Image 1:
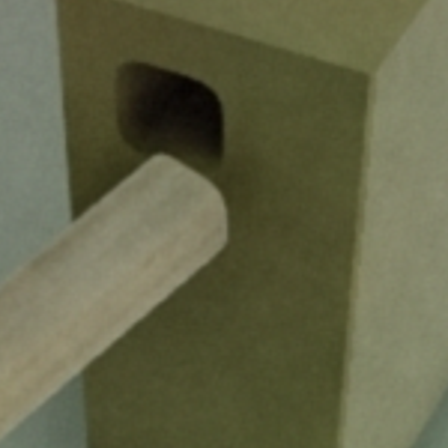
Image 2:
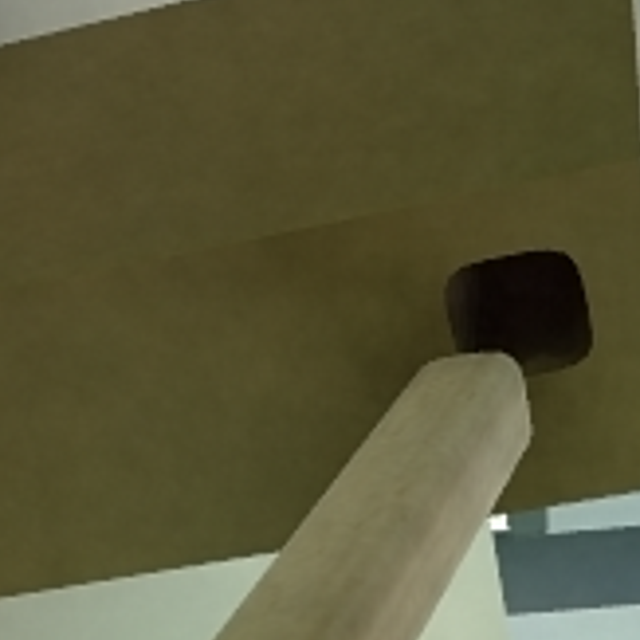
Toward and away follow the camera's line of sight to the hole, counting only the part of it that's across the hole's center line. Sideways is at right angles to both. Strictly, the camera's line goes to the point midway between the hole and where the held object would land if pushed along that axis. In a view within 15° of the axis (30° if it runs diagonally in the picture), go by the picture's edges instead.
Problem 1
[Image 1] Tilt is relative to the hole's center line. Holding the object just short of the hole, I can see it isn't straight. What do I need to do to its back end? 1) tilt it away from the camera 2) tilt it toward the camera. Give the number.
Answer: 2
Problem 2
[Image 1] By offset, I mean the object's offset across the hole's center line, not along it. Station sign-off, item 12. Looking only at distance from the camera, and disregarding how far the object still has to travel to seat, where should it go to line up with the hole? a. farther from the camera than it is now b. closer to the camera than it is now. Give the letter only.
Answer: b
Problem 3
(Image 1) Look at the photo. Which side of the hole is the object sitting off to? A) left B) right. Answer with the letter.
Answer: B
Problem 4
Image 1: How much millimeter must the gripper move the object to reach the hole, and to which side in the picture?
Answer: 5.5 mm to the left
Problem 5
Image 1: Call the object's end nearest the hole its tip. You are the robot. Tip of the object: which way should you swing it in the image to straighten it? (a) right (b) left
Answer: b
